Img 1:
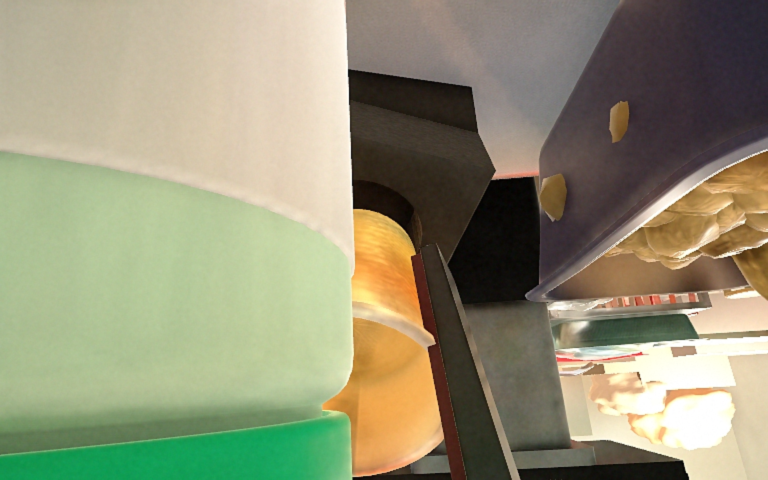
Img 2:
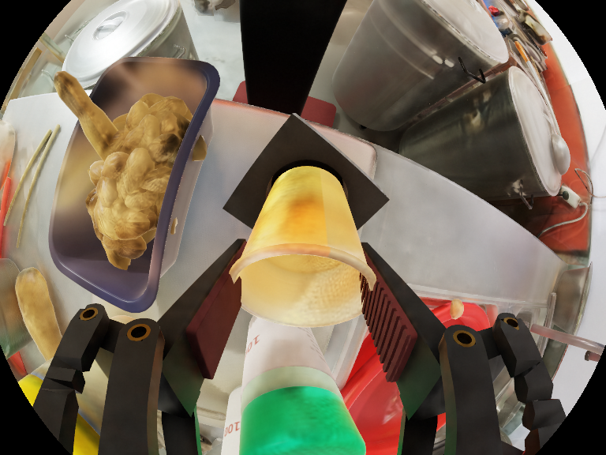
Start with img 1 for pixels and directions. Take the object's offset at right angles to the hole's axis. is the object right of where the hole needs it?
yes
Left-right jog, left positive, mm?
2 mm
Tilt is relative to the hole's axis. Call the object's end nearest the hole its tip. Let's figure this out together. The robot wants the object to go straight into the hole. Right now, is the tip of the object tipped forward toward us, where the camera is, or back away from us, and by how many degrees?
Back away from us, 12 degrees.
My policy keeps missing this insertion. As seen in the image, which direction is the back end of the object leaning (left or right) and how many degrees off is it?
Left, 4 degrees
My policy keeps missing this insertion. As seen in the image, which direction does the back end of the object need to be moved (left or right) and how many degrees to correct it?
Right, 4 degrees
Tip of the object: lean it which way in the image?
Left
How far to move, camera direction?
5 mm toward the camera.
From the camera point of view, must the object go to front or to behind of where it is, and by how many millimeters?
To front, 5 mm
